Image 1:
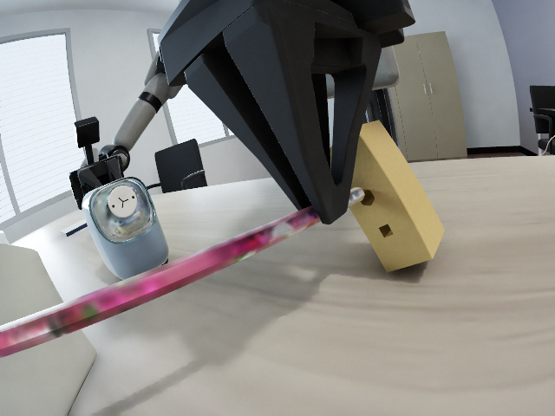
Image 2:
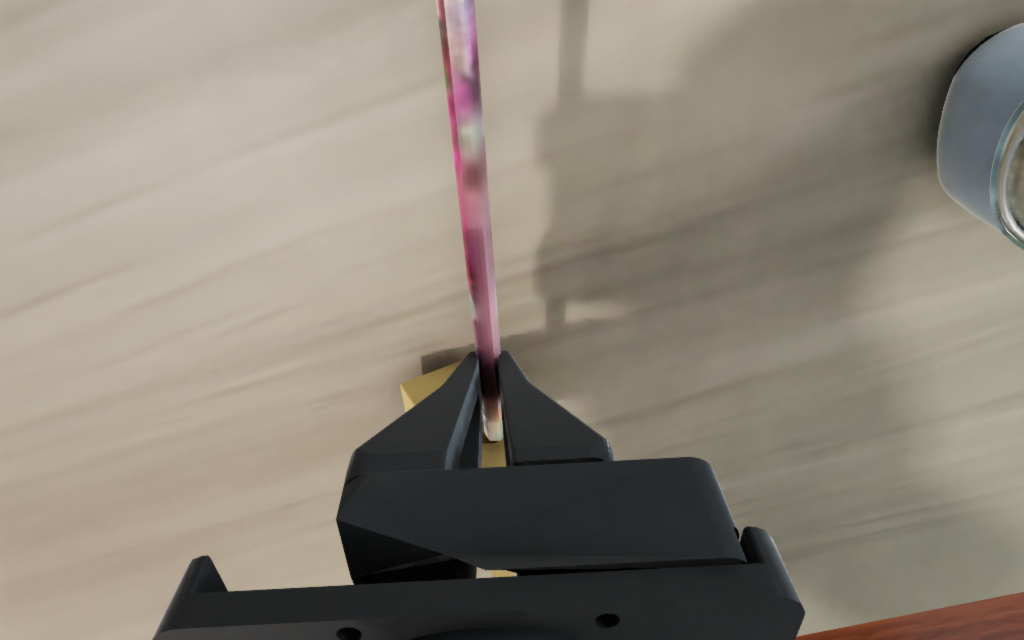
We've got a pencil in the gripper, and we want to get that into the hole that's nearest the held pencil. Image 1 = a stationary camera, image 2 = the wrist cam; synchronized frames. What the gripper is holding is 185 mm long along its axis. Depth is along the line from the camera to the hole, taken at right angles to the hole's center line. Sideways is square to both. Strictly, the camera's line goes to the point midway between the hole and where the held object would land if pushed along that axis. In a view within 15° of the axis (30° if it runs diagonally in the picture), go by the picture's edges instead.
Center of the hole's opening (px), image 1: (366, 197)
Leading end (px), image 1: (359, 193)
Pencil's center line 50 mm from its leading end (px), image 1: (292, 224)
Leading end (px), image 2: (495, 433)
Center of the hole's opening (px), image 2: (489, 434)
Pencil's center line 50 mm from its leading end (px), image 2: (485, 326)
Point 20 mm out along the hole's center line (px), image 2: (485, 391)
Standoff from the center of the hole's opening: 3.0 mm
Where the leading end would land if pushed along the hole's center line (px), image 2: (496, 440)
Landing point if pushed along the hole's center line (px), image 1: (361, 191)
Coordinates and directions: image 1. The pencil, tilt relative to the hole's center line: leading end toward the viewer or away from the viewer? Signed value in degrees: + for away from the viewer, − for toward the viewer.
4
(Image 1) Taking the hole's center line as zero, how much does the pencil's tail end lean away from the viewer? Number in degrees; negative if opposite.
-4
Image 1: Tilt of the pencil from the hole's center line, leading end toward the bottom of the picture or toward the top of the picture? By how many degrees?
Down, 6 degrees
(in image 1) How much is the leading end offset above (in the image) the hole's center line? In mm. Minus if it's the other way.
3.8
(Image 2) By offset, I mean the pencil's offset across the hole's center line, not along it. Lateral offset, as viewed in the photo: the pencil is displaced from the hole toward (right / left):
Right
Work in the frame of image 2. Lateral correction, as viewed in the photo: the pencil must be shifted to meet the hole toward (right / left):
Left
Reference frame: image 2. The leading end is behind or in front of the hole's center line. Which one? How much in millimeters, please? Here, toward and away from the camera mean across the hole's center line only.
In front, 3.2 mm
